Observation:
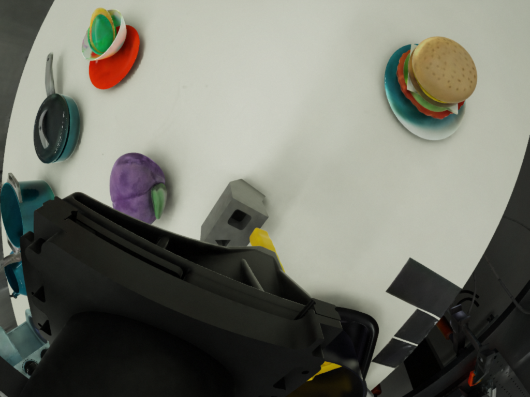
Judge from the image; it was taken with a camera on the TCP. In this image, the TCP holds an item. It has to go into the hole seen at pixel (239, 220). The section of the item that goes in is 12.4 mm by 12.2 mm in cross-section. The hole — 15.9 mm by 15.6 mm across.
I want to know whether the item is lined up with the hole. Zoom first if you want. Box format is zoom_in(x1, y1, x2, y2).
zoom_in(200, 160, 310, 270)
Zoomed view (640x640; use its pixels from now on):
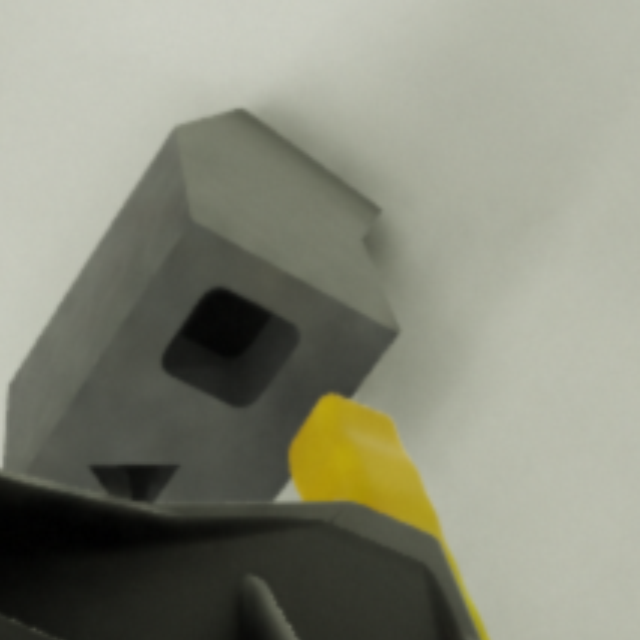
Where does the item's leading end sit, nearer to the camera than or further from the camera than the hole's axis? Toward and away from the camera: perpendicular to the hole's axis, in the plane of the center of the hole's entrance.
Further
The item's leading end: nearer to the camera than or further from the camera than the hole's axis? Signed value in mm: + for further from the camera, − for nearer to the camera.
8.4
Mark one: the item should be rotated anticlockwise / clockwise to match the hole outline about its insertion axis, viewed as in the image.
clockwise
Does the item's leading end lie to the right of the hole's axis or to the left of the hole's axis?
Right
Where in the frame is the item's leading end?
[338, 428]
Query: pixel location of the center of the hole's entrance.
[230, 349]
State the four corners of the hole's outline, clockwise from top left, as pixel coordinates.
[212, 280], [307, 331], [247, 414], [153, 367]
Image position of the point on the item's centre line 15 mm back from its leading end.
[360, 492]
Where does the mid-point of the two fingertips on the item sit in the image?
[357, 572]
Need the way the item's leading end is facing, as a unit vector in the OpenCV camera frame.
[-0.21, -0.41, 0.89]
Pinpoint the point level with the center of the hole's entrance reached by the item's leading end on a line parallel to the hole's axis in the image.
[322, 378]
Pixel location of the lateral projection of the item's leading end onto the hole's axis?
[240, 399]
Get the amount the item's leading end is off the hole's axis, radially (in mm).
14.3 mm
